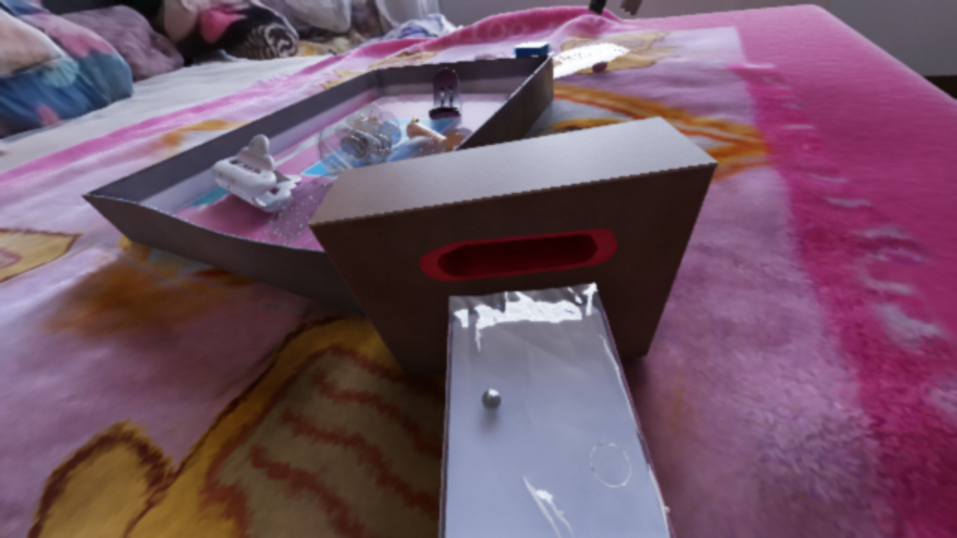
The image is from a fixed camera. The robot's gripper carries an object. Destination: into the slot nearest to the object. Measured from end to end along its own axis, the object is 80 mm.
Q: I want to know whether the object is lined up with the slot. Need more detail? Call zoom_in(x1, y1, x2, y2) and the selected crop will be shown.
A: zoom_in(280, 68, 750, 538)
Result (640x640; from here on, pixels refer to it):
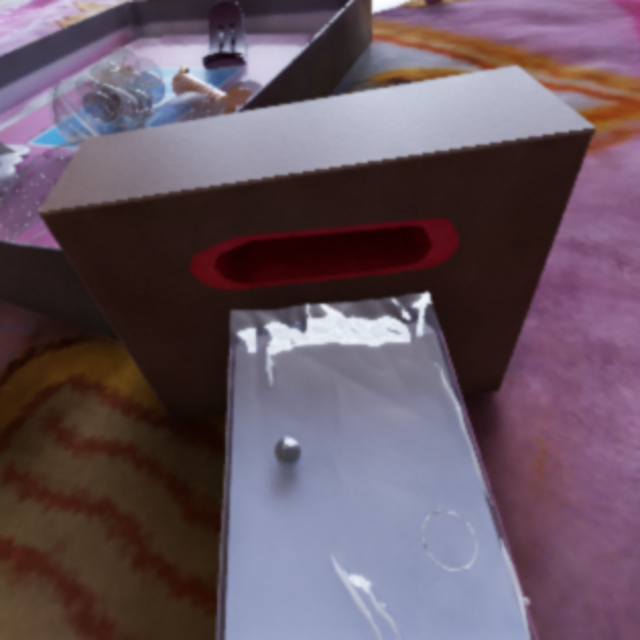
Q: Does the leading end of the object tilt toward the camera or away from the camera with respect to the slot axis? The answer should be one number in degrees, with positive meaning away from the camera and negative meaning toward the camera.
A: -7
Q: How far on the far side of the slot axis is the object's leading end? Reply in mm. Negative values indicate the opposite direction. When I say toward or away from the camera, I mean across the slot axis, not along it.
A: 7.1
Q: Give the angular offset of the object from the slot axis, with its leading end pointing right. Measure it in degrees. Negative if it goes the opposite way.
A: 2
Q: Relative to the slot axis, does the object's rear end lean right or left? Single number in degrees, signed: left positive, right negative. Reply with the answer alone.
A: 2
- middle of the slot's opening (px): (321,255)
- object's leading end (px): (327,301)
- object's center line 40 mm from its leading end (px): (357,544)
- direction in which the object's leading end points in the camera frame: [-0.01, -0.77, 0.64]
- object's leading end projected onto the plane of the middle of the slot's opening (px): (324,281)
